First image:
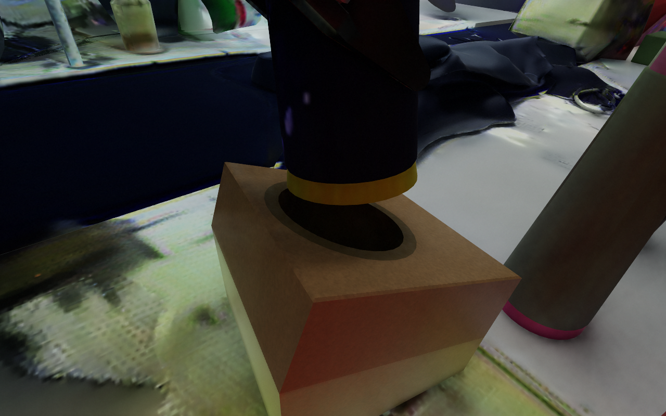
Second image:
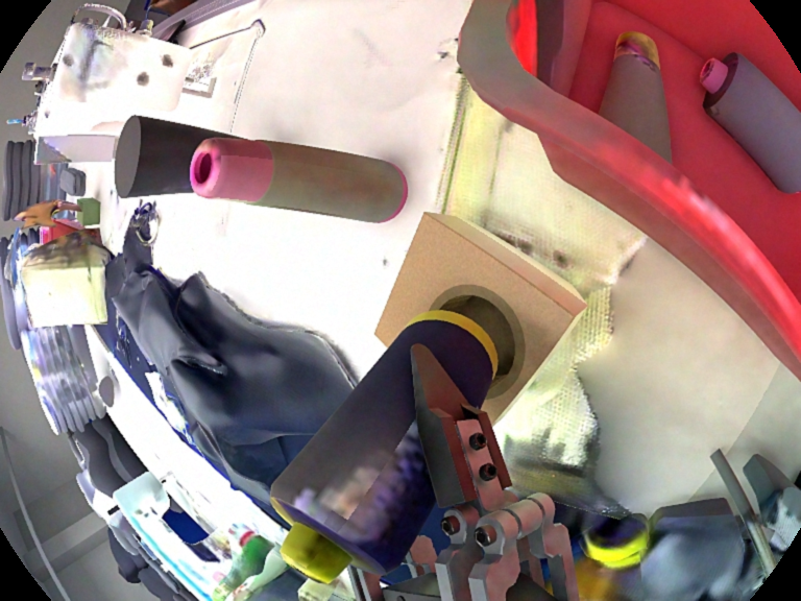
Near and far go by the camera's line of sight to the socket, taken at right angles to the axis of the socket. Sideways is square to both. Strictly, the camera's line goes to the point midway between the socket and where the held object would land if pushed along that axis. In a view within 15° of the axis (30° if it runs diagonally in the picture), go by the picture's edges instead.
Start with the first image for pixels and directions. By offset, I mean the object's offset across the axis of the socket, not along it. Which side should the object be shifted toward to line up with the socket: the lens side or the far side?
the lens side

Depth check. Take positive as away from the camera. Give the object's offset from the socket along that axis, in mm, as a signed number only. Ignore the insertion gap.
+5.2

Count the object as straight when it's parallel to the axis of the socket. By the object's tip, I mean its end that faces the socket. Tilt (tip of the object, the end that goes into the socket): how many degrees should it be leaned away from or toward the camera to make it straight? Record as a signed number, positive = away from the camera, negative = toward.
-8°

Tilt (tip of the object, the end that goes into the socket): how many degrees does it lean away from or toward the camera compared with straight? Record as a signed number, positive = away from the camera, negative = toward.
8°

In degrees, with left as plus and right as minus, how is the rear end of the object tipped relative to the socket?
+21°

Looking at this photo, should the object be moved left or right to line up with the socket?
It should be moved right.

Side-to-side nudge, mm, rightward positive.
1.8 mm
